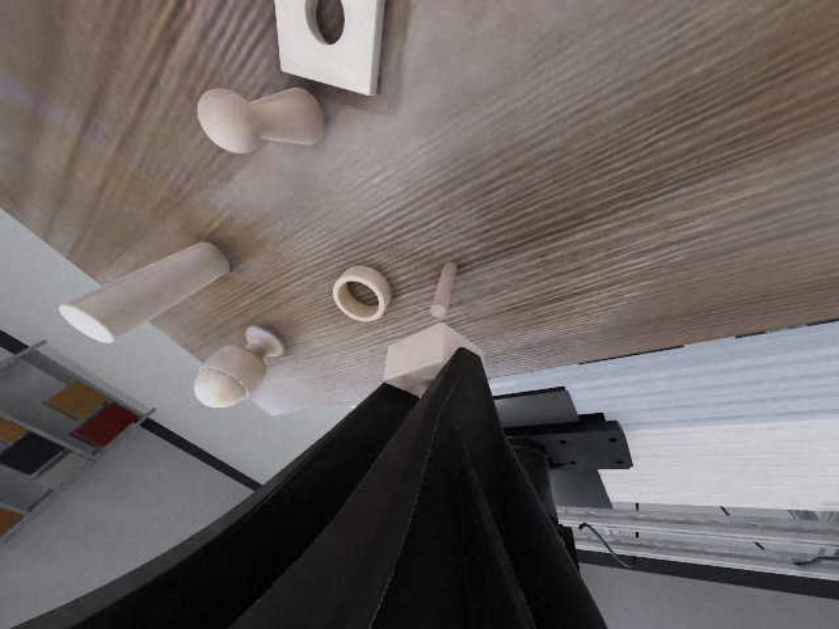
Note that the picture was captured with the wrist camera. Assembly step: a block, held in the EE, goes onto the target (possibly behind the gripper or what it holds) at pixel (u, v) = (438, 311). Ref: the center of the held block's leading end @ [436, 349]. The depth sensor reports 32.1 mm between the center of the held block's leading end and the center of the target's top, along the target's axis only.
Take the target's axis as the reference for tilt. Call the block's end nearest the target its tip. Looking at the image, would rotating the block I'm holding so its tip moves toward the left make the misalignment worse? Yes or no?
Yes

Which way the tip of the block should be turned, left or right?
It should be turned to the right.

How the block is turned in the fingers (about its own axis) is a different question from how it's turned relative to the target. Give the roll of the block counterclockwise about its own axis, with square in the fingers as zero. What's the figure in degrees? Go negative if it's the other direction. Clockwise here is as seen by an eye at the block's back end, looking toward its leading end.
0

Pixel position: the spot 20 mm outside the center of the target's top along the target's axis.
[430, 337]

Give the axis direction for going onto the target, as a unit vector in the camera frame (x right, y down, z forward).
[0.22, -0.61, 0.76]

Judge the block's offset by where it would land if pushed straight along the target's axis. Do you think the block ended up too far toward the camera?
Yes

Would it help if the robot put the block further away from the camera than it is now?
Yes

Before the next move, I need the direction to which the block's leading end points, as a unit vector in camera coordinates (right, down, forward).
[0.06, -0.81, 0.59]

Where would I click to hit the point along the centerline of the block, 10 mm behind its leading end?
[435, 371]

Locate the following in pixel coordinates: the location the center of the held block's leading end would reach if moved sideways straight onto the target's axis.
[425, 356]

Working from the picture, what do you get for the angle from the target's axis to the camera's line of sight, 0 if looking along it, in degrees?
39

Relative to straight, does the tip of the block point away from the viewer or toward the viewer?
toward

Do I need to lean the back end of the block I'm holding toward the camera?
Yes.

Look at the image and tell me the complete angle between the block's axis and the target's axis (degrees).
18
